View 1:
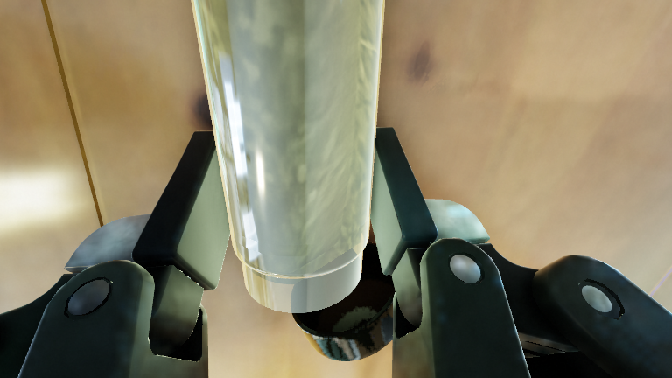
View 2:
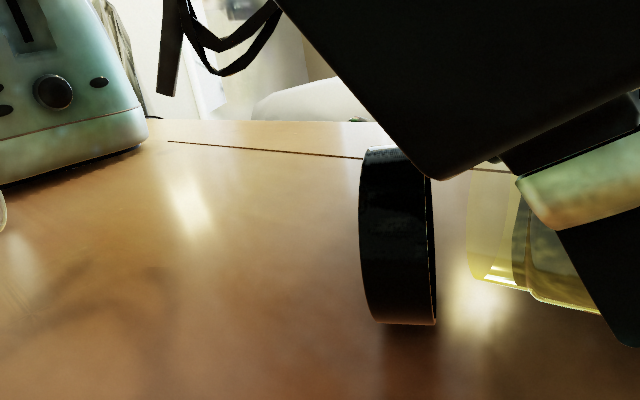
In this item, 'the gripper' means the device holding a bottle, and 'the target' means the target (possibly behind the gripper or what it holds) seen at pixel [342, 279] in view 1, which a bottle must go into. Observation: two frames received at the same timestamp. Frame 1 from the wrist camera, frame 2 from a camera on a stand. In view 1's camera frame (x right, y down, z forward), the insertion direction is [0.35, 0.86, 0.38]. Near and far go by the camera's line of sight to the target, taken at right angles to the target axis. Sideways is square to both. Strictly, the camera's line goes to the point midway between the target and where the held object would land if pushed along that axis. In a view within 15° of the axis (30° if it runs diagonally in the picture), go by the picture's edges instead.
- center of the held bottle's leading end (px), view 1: x=304, y=264
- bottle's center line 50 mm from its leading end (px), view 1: x=298, y=115
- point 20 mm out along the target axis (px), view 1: x=323, y=238
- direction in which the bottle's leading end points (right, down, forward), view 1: [-0.01, 0.94, 0.35]
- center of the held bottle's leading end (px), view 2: x=491, y=201
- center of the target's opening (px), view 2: x=431, y=231
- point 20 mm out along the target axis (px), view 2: x=521, y=228
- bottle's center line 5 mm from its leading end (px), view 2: x=512, y=203
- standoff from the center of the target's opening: 15 mm
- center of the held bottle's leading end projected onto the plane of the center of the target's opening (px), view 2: x=430, y=204
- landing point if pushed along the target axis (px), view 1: x=320, y=293
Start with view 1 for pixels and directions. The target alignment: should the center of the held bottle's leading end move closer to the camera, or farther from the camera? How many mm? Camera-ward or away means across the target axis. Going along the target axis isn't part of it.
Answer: 0 mm
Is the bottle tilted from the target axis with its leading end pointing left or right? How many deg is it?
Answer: left, 21°
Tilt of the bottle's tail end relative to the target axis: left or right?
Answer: right
